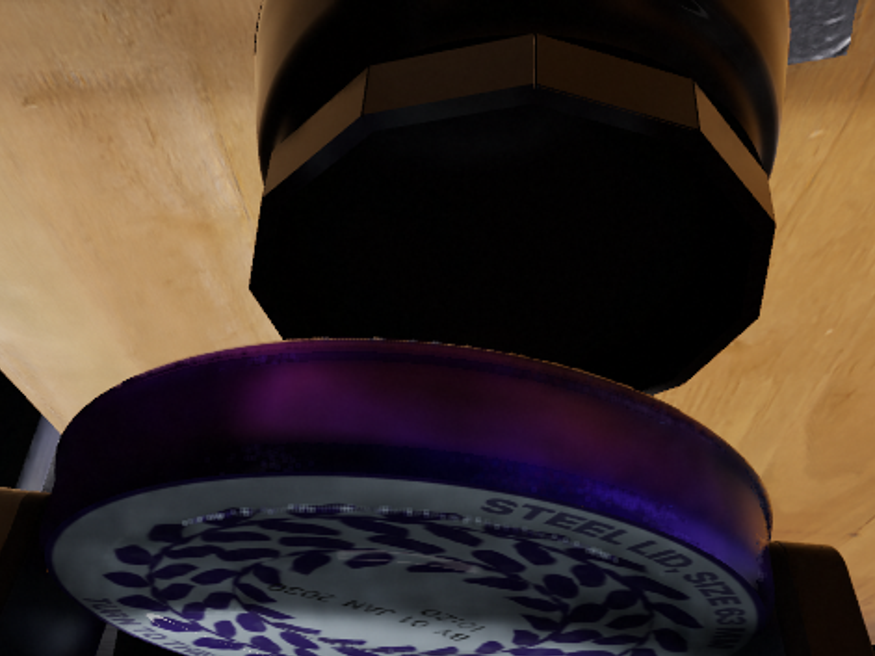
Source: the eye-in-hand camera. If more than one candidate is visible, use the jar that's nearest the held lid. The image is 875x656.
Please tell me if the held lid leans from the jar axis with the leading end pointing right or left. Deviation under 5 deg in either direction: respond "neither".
neither
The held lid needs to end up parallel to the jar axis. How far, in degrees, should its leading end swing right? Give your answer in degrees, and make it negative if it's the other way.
0
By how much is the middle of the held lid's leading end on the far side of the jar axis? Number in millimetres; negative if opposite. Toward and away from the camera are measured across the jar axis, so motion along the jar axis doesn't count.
-2.3
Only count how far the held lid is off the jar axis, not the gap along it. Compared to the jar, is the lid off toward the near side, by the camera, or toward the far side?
Toward the near side, 2.3 mm.
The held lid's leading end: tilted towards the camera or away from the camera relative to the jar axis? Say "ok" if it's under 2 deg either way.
ok
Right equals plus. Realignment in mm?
8.8 mm
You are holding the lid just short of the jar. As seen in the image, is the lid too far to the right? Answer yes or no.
No
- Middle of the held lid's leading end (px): (404, 535)
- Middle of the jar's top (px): (498, 303)
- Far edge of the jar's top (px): (484, 426)
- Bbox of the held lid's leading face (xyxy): [57, 332, 771, 633]
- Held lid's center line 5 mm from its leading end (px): (400, 583)
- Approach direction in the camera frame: [0.09, -0.88, 0.46]
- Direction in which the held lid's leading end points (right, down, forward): [0.09, -0.87, 0.48]
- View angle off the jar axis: 52 deg
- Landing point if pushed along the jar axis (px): (425, 288)
